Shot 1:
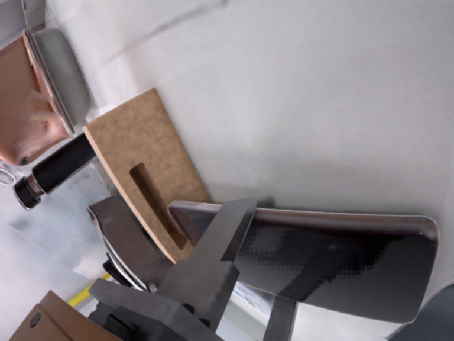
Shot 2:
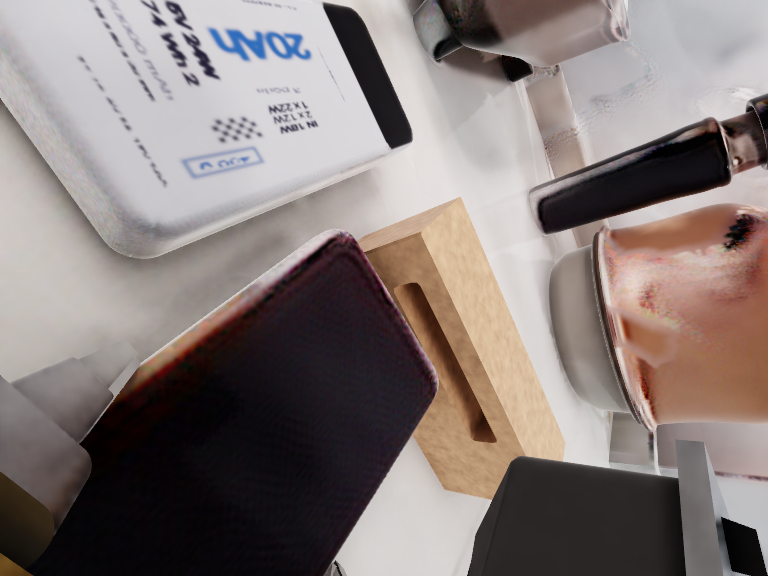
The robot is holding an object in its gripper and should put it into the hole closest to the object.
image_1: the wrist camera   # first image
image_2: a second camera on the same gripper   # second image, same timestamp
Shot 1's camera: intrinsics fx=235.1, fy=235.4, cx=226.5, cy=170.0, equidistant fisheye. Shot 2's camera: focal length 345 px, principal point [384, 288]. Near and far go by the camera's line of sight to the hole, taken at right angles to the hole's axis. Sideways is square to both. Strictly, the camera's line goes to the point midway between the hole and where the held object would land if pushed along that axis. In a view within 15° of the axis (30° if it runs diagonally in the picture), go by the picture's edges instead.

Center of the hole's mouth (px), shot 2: [447, 369]
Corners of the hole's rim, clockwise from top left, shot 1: [127, 171], [142, 161], [192, 241], [181, 251]
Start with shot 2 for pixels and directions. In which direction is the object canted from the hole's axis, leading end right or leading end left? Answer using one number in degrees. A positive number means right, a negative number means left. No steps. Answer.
+1
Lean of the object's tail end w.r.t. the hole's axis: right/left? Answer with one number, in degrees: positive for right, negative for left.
-1
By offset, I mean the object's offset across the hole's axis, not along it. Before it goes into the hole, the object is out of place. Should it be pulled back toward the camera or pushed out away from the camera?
Pushed out
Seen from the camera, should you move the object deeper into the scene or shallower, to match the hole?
Deeper
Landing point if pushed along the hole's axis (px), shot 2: [398, 301]
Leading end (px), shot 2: [392, 308]
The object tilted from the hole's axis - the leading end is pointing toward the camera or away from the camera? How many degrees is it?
Toward, 10°
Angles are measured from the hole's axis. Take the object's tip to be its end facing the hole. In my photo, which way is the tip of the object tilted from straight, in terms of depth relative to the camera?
Toward the camera
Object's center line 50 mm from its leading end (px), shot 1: [236, 251]
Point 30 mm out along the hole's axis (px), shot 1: [181, 222]
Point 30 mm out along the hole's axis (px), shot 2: [415, 427]
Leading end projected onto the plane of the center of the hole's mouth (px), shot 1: [188, 236]
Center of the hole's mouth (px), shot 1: [162, 210]
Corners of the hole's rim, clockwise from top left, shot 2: [391, 287], [418, 280], [498, 443], [471, 440]
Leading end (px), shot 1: [191, 238]
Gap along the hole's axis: 5.2 mm
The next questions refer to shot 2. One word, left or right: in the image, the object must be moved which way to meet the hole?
right
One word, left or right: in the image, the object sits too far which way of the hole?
left
